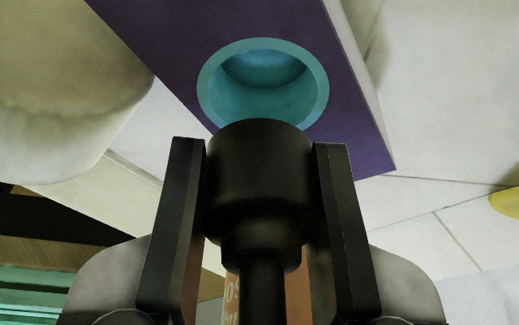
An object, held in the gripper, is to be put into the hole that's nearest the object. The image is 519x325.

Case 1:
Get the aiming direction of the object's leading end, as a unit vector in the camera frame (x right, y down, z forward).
[0.01, -0.77, 0.63]
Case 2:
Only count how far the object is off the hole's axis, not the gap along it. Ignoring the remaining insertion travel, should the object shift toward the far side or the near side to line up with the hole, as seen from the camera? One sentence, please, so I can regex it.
It should shift toward the near side.
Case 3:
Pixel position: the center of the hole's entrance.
(262, 96)
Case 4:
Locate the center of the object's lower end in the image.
(259, 154)
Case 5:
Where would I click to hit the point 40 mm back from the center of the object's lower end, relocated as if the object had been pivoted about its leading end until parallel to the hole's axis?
(253, 324)
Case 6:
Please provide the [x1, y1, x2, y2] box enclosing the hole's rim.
[208, 48, 317, 133]
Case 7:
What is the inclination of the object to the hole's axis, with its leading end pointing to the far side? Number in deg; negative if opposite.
1
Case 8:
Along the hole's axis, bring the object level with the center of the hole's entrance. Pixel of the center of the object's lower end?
(261, 108)
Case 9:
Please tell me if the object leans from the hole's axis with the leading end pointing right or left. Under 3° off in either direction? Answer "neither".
neither
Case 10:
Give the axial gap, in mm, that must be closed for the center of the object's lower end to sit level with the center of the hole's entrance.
17.3 mm
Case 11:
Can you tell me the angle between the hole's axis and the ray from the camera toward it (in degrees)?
41°
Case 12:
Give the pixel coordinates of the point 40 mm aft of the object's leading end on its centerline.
(257, 323)
